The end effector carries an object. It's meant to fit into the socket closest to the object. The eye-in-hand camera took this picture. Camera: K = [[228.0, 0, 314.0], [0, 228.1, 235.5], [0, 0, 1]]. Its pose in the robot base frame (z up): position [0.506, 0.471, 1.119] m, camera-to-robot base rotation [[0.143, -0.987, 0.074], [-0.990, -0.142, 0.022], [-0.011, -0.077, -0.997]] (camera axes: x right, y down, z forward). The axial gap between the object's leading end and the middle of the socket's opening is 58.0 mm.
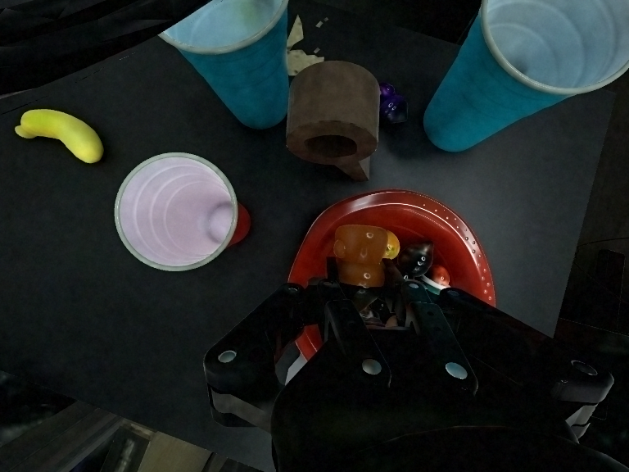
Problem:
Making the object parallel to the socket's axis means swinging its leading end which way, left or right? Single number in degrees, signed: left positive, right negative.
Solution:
0.5
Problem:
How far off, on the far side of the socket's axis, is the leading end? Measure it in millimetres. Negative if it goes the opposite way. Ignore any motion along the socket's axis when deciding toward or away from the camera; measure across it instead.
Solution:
-1
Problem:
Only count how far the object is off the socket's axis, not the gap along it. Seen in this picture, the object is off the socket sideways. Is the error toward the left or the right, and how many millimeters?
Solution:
Toward the right, 25 mm
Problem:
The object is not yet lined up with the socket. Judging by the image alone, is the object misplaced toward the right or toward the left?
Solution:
Toward the right
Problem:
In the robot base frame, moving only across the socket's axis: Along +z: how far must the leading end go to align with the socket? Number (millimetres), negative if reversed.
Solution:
-4
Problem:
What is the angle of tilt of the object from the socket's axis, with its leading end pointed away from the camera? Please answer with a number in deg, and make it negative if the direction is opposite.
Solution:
-2.4
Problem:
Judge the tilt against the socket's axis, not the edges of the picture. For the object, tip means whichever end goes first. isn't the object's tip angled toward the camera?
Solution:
yes
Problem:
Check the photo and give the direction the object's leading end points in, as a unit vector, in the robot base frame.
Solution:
[1.00, 0.08, 0.04]
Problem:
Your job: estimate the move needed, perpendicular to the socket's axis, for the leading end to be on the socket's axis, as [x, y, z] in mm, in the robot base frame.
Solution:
[-2.0, 24.2, -3.8]
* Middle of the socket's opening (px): (331, 147)
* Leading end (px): (360, 225)
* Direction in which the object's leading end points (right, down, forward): [0.06, -1.00, 0.03]
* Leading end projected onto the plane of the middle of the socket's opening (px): (364, 146)
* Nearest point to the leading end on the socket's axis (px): (326, 224)
